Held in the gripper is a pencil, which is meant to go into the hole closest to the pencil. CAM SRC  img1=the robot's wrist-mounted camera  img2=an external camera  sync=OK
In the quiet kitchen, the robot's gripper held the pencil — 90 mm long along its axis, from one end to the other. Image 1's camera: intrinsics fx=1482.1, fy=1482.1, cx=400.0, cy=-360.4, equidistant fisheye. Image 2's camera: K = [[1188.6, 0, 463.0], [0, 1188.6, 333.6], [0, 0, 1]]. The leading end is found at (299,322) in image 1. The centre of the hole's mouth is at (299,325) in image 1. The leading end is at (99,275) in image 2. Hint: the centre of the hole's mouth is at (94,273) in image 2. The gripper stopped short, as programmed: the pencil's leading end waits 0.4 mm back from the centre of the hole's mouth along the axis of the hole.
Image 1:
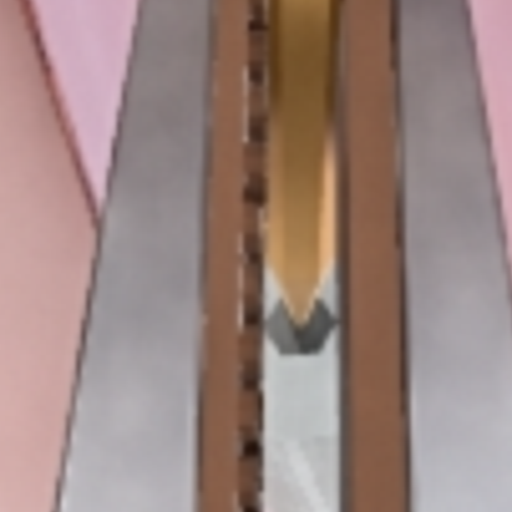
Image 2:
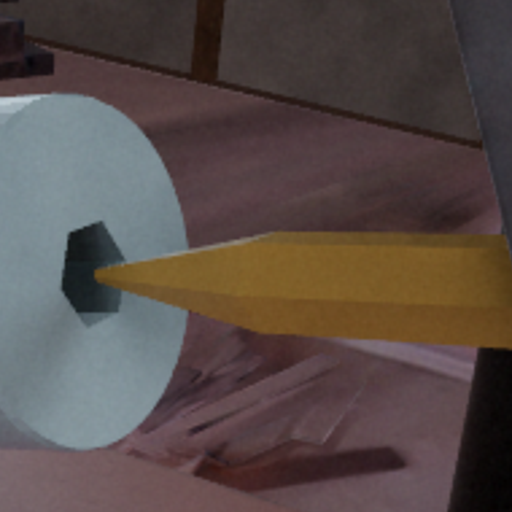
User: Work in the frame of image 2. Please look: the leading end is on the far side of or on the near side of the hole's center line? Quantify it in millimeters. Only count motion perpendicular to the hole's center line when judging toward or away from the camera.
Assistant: 0.0 mm
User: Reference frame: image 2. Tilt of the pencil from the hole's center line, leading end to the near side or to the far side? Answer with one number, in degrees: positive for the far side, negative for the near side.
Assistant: 9
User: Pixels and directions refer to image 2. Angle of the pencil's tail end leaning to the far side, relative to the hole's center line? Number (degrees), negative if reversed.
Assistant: -9
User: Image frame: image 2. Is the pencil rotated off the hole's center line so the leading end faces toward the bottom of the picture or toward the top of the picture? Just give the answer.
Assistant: up
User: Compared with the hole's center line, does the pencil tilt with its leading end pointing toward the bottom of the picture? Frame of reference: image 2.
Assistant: no
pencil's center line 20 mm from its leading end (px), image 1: (300,219)
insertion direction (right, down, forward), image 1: [0.10, 0.79, 0.61]
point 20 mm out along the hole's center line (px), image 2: (370,270)
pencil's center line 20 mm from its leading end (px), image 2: (351,284)
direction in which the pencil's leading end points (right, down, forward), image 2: [-0.88, -0.05, 0.47]
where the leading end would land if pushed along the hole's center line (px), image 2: (94,275)
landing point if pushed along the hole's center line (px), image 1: (300,324)
